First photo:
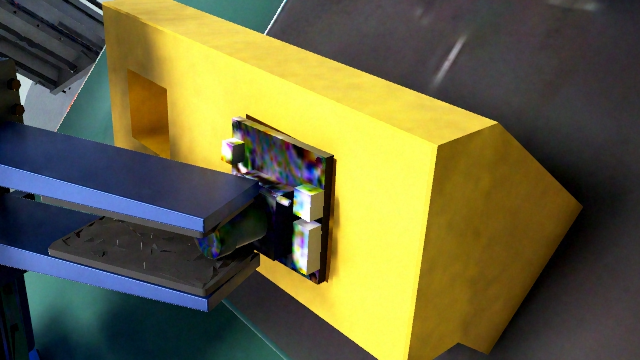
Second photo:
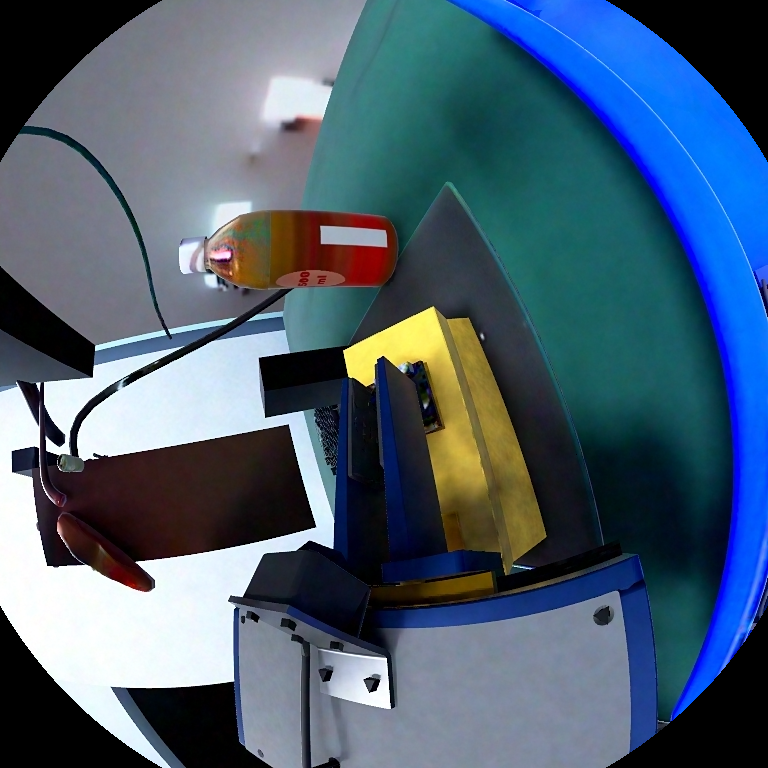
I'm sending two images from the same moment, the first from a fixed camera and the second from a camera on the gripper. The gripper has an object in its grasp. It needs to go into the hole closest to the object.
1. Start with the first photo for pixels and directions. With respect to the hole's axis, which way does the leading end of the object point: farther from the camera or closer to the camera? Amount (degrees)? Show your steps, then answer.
If it were straight, the object would be seen about 55° from end-on
It's seen about 52° from end-on
Its tail end leans 55 - 52 = 3° closer to the camera, so its leading end points farther from the camera
Final answer: Farther, 3°
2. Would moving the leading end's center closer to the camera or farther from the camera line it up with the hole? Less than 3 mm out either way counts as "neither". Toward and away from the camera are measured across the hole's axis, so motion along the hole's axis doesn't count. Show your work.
The first photo: leading end at (281, 196), hole at (286, 196)
The second photo: leading end at (403, 405), hole at (405, 405)
Let g be the gap along the axis, d the offset away from the first photo's camera, and s the offset downward in the first photo
s ≈ -0.5 mm
In the first photo it looks 1.3 mm out along the axis: 0.82 g + 0.57 d = 1.3
In the second photo it looks 1.1 mm out along the axis: 0.46 g - 0.79 d - 0.41 s = 1.1
Solving: g = 1.7 mm, d = -0.1 mm
Final answer: neither
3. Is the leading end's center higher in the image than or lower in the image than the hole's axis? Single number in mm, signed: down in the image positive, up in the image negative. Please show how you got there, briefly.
Leading end at (281, 196), hole at (286, 196)
Gap along the axis ≈ 1.7 mm
Pushed straight in, it lands at (286, 195)
Its miss has a component of 1.8 px up in the image
Scale that way ≈ 3.51 px/mm
Offset = 1.8 / 3.51 = 0.5 mm
Final answer: -0.5
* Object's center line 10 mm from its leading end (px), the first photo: (254, 206)
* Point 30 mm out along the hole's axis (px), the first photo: (197, 230)
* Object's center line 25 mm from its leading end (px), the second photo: (377, 399)
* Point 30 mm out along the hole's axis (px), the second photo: (376, 400)
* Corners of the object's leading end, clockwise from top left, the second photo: (369, 387), (422, 361), (442, 426), (383, 447)
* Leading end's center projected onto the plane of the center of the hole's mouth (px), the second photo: (404, 405)
